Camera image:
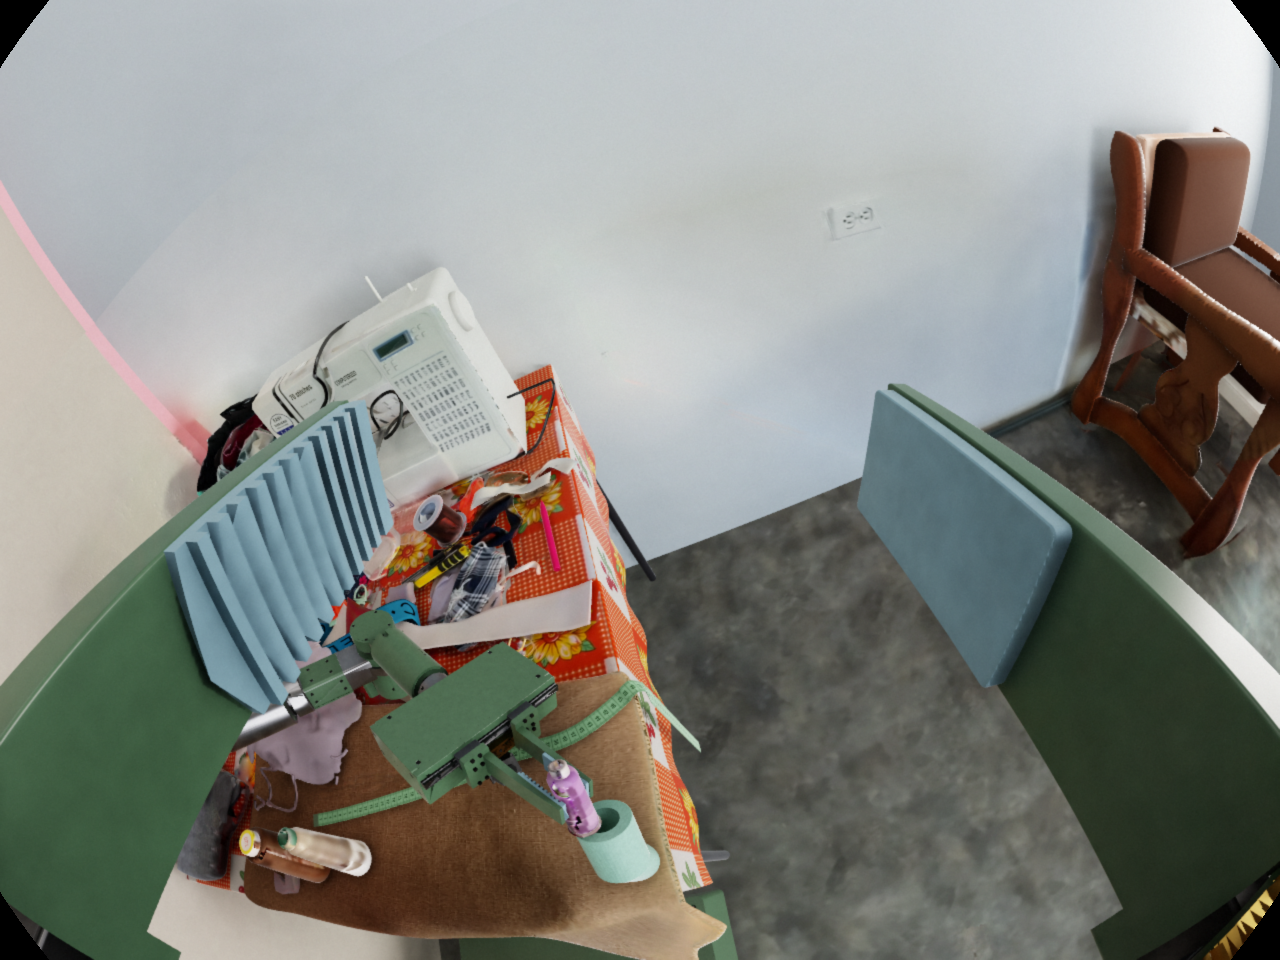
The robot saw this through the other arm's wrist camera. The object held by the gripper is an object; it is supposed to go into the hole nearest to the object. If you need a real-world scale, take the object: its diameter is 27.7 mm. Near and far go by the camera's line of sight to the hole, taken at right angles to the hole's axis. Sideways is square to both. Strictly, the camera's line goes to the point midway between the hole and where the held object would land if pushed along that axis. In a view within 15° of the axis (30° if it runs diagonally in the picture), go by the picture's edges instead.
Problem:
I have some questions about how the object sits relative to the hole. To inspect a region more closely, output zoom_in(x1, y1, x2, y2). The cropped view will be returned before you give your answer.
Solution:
zoom_in(520, 750, 650, 880)
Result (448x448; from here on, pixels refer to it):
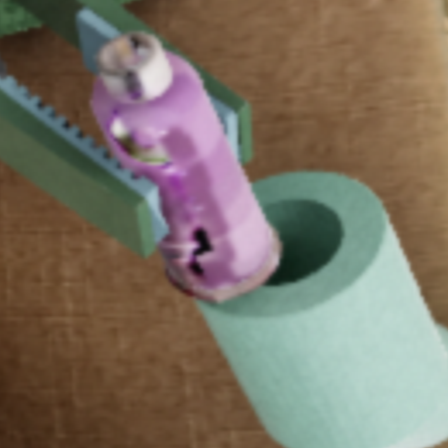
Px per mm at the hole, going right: 4.3
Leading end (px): (223, 259)
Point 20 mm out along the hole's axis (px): (256, 185)

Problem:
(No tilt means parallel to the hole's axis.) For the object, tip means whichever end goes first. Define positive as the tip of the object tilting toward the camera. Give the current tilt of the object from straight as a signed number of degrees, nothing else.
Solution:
-2.3

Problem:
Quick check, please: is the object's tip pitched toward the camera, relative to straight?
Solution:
No
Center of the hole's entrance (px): (283, 241)
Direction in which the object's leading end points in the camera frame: [0.22, 0.96, 0.19]

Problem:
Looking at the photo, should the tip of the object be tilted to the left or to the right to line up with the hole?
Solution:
To the right.
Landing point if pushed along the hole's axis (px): (225, 263)
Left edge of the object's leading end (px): (167, 280)
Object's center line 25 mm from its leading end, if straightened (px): (188, 188)

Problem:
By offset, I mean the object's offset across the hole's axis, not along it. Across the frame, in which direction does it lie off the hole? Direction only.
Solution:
left

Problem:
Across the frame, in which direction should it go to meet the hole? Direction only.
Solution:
right
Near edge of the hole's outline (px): (302, 279)
